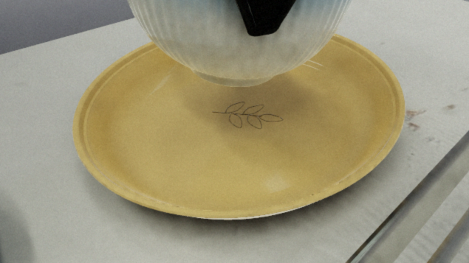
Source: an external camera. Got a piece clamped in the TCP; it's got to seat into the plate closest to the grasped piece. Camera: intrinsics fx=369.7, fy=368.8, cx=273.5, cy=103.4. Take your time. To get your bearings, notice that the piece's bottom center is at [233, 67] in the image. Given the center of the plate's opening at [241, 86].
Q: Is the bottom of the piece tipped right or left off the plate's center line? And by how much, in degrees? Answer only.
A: 10 degrees left
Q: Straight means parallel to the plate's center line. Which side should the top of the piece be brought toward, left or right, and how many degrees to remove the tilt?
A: Left, 10°
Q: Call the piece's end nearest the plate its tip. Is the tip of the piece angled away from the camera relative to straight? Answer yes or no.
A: no
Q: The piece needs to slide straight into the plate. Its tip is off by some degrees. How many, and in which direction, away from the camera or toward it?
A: 4 degrees, toward the camera.
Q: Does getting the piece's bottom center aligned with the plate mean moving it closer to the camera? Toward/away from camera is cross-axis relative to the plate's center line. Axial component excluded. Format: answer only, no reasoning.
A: no
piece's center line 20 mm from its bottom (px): [235, 34]
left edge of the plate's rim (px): [84, 100]
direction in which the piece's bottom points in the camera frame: [-0.13, 0.85, 0.50]
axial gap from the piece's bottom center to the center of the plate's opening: 18 mm
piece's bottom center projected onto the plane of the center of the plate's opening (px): [235, 93]
